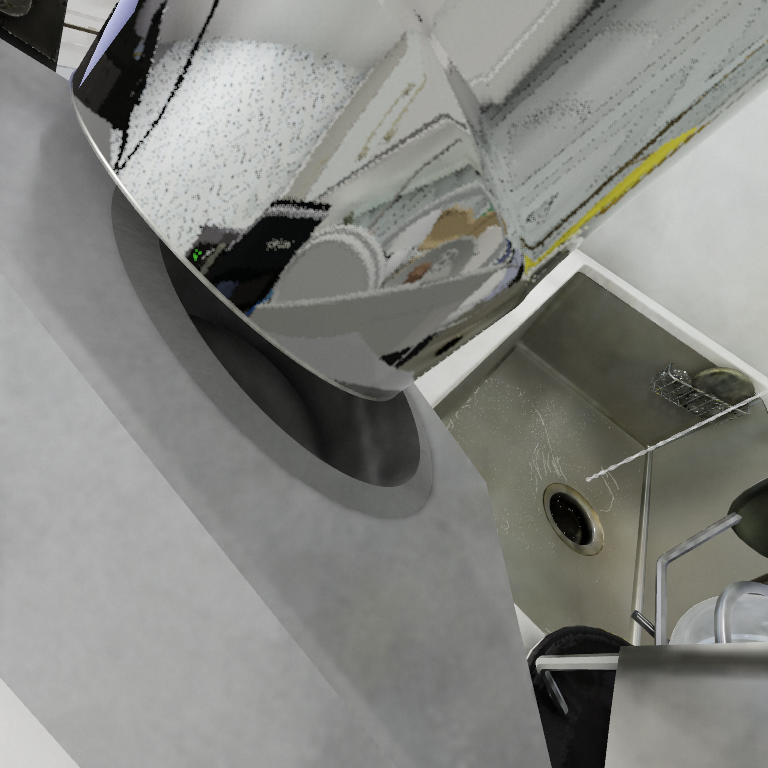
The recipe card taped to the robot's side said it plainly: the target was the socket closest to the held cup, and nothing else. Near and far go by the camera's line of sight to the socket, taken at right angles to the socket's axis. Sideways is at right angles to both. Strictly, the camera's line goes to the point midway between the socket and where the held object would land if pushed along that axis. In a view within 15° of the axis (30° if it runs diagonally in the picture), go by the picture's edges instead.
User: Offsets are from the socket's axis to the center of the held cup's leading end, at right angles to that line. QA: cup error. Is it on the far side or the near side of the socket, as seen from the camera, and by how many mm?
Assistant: Near side, 1.6 mm
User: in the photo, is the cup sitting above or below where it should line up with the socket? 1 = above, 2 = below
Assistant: 1
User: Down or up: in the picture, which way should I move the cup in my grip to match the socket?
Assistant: down
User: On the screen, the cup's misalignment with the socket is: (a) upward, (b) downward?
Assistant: (a) upward
